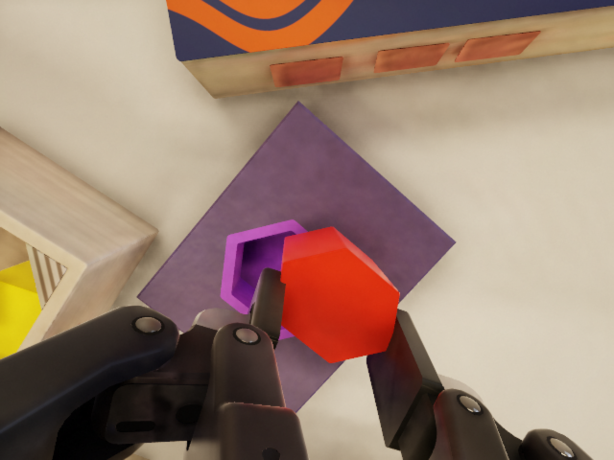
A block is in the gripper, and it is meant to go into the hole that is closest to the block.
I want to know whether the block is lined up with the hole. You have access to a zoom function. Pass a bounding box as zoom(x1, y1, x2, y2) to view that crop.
zoom(180, 90, 540, 450)
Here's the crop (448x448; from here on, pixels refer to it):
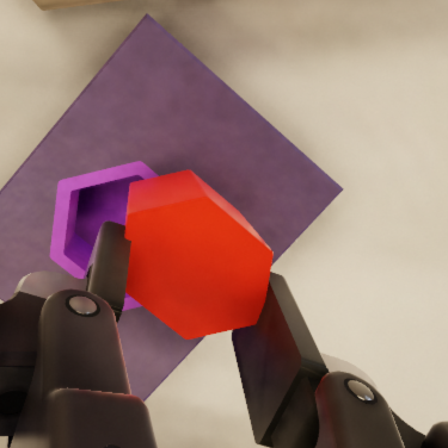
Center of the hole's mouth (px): (129, 238)
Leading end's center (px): (181, 224)
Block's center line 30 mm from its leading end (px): (191, 256)
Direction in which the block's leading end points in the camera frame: [-0.04, -0.17, 0.98]
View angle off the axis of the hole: 18°
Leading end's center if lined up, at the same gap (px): (129, 240)
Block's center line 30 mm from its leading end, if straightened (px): (189, 257)
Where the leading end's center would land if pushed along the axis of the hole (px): (181, 222)

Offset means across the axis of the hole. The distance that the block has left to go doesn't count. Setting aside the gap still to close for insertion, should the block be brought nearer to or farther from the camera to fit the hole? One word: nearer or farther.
farther

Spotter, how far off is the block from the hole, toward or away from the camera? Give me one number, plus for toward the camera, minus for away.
+4.2 mm
